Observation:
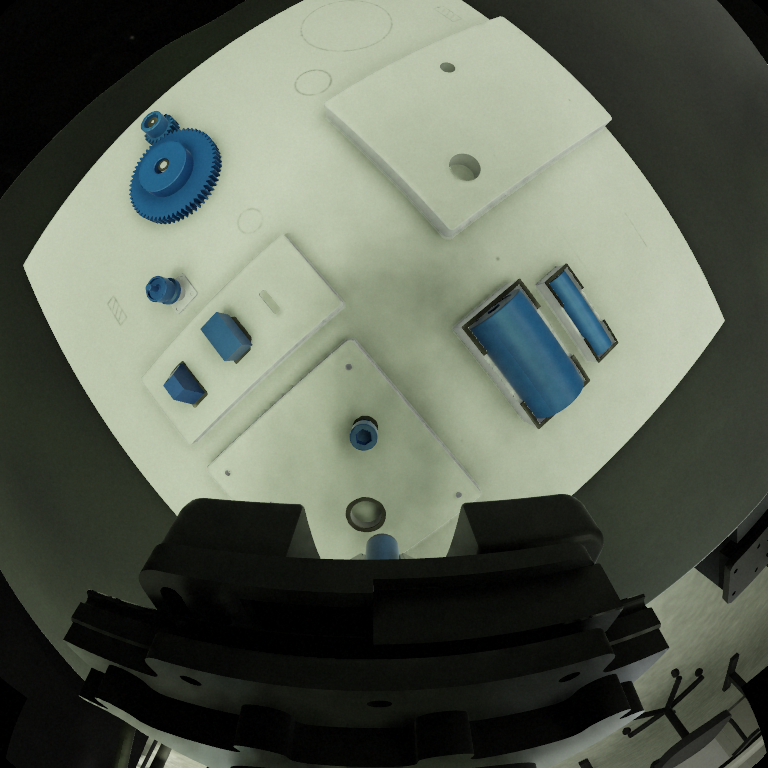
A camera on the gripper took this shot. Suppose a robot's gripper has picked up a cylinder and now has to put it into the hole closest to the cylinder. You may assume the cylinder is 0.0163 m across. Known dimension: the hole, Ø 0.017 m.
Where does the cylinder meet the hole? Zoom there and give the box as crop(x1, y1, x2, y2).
crop(320, 460, 440, 580)
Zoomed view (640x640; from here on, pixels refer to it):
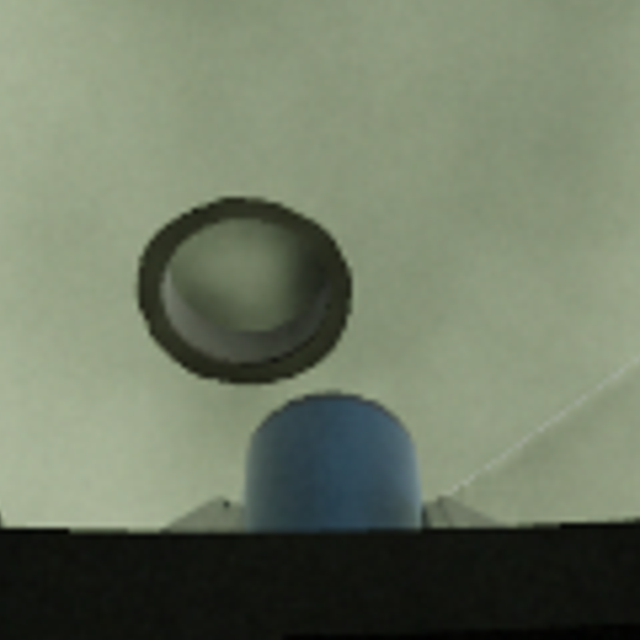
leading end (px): (331, 466)
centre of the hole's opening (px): (245, 294)
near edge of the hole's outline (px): (247, 218)
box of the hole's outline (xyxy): [161, 219, 329, 366]
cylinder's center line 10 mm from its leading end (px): (332, 514)
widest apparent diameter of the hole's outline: 168 px
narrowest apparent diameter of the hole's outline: 146 px
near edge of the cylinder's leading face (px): (334, 389)
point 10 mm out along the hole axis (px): (242, 339)
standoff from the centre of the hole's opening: 21 mm
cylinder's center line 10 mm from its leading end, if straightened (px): (332, 523)
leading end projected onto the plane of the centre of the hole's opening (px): (330, 362)

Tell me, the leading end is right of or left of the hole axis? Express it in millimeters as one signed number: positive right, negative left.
9

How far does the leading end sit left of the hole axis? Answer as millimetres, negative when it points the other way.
-9

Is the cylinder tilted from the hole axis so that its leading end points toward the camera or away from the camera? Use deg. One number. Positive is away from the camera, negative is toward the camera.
5

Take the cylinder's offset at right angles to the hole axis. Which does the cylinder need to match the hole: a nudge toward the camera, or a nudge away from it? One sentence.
It needs a nudge toward the camera.

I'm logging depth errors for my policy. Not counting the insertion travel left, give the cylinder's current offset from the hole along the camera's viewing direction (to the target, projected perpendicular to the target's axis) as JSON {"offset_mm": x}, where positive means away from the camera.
{"offset_mm": 8}
